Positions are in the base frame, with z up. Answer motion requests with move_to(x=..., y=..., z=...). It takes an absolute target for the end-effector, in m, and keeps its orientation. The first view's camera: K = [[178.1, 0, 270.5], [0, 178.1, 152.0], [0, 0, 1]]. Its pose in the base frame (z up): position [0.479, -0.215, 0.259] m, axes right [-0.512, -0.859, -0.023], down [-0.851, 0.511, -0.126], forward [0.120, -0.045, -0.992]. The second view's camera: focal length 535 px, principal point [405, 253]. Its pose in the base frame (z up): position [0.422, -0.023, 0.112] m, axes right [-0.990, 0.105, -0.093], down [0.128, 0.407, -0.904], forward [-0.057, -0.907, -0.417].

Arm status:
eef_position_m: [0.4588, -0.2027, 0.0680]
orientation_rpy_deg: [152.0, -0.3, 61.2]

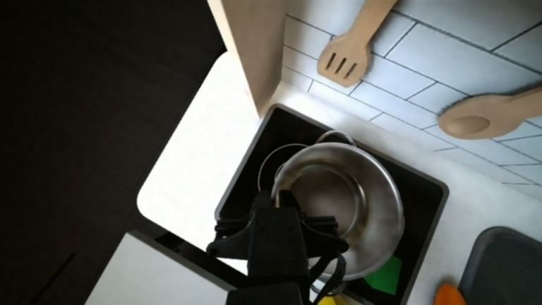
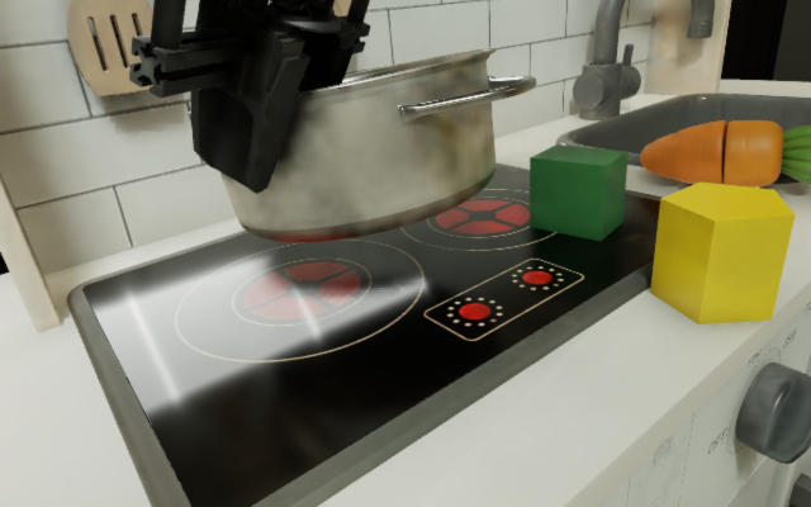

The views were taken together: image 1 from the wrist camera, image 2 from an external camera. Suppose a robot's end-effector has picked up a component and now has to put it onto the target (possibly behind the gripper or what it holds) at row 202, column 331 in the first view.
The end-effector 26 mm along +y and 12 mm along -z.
move_to(x=0.4588, y=-0.1767, z=0.0560)
